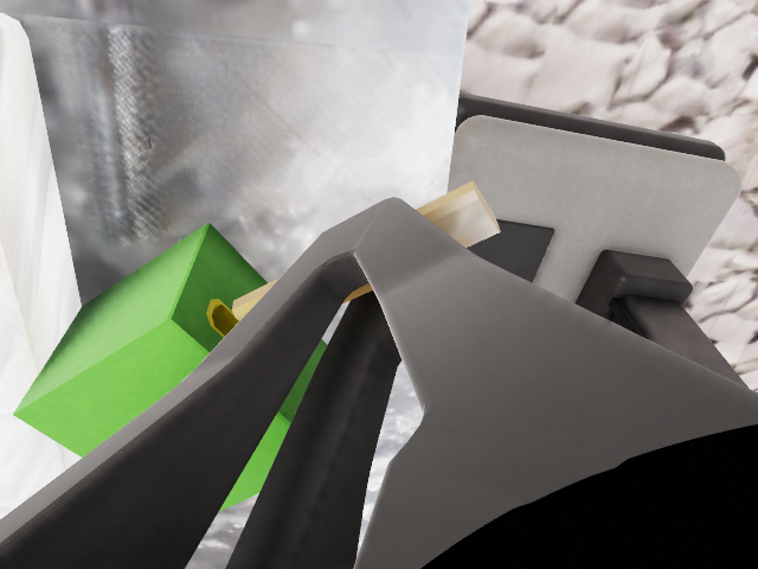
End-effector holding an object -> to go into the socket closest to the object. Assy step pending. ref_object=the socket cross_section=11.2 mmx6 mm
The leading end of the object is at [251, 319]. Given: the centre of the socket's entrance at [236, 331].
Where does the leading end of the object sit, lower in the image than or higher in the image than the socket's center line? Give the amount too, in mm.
0.4 mm higher
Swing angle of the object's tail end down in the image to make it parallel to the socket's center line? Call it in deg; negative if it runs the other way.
-4
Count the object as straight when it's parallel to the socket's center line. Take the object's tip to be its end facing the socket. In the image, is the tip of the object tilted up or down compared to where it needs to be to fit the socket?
up
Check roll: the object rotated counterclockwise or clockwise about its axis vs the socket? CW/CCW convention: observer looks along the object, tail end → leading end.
Counterclockwise
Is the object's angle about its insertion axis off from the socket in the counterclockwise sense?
Yes.
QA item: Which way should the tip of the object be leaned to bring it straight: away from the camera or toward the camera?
The tip should be leaned 5° toward the camera.
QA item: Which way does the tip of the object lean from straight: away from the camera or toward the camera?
The tip leans 5° away from the camera.
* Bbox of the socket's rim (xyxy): [211, 304, 258, 357]
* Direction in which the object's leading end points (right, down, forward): [-0.85, 0.39, 0.36]
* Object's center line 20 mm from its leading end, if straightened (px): [347, 264]
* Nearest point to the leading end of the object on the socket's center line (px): [251, 322]
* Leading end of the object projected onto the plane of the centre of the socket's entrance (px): [235, 328]
